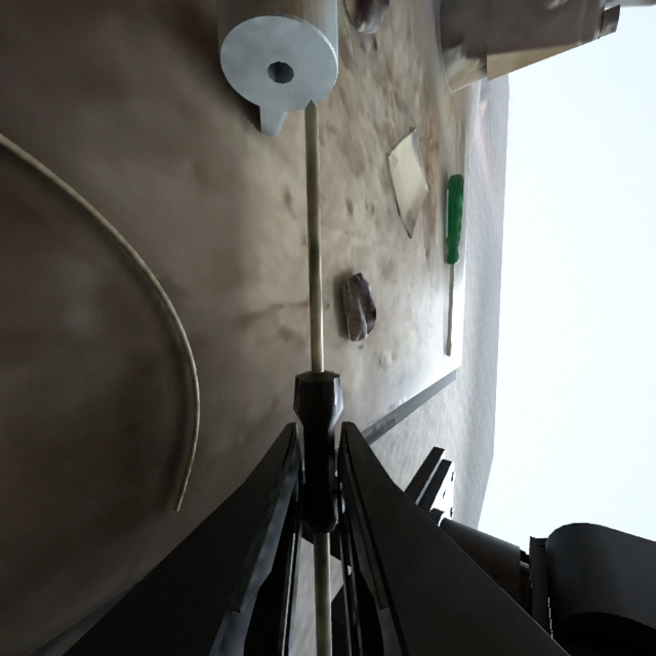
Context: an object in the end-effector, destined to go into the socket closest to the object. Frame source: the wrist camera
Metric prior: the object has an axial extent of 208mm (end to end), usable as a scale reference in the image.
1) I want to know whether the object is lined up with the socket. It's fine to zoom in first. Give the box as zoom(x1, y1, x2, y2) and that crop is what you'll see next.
zoom(210, 20, 380, 190)
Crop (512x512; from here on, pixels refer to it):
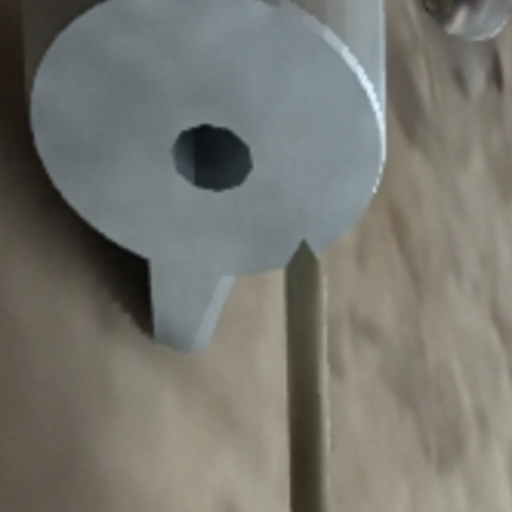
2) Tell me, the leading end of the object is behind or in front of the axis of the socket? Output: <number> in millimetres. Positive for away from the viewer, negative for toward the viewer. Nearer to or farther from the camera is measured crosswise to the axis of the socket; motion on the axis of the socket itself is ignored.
1.6
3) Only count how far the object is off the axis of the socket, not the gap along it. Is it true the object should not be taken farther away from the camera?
Yes
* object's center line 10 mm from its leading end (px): (306, 352)
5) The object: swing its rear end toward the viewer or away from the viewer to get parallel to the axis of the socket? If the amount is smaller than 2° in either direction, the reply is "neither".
neither
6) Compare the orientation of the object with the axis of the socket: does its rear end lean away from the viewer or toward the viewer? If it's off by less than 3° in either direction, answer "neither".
neither
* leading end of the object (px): (304, 237)
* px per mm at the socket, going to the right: 11.2
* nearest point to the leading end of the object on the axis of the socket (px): (214, 220)
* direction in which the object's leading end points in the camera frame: [-0.02, -0.99, -0.11]
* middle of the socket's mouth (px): (212, 159)
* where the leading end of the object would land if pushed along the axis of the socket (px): (302, 178)
